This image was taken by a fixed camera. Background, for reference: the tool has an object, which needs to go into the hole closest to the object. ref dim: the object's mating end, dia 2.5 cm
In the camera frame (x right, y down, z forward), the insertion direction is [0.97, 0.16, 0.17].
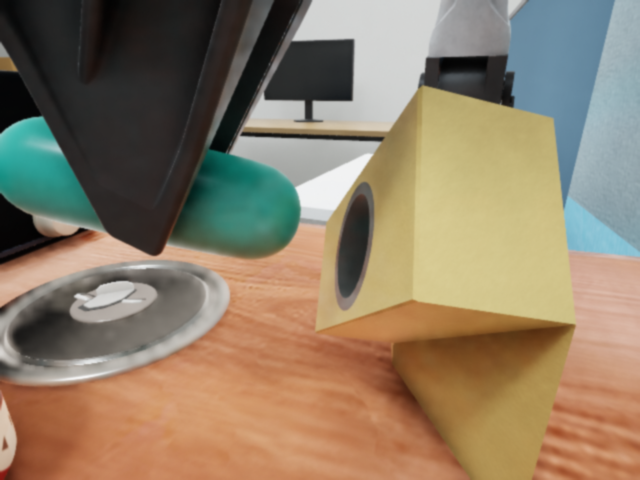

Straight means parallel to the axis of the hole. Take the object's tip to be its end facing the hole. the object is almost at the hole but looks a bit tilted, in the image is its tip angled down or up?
its tip is angled down.

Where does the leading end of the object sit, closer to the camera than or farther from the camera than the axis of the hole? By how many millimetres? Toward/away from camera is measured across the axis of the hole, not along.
closer, 3.4 mm

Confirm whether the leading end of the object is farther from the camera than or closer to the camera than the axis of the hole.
closer

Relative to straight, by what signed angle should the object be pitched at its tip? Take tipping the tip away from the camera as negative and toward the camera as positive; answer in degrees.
-5.9°

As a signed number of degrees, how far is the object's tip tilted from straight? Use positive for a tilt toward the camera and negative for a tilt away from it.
+5.9°

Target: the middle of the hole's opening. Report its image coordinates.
(351, 245)

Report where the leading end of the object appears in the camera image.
(299, 221)

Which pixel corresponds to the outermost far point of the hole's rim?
(340, 242)

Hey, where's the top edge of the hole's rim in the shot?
(360, 194)

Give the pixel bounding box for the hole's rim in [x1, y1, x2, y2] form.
[337, 194, 369, 298]

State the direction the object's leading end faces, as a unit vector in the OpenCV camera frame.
[0.98, 0.21, 0.07]

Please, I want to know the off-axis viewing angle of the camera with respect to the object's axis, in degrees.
89.6 degrees

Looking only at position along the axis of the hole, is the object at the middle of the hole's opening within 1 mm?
no

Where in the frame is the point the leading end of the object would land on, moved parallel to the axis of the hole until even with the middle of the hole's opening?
(357, 231)
